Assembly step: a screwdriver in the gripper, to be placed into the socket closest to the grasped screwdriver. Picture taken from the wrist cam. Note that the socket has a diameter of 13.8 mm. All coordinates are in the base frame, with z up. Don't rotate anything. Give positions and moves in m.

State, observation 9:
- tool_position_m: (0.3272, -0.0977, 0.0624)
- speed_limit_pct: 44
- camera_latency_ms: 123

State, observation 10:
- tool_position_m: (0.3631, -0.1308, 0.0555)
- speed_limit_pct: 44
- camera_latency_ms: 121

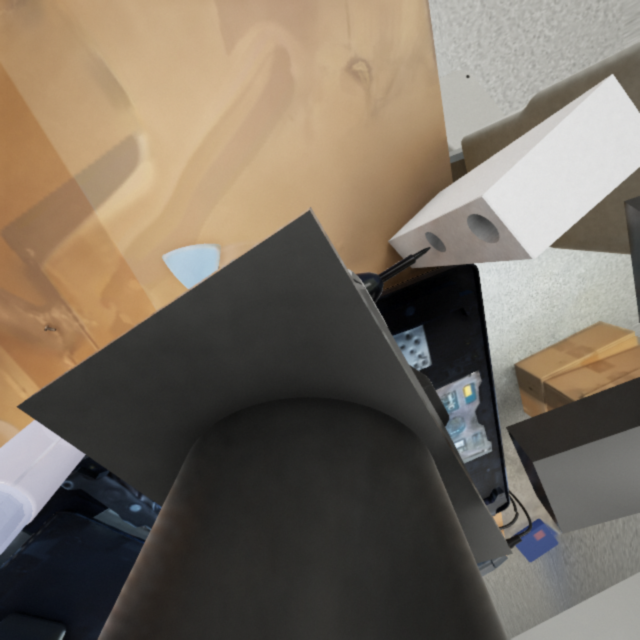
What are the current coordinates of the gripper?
(0.3631, -0.1308, 0.0555)

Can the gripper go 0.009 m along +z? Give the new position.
(0.3631, -0.1308, 0.0645)
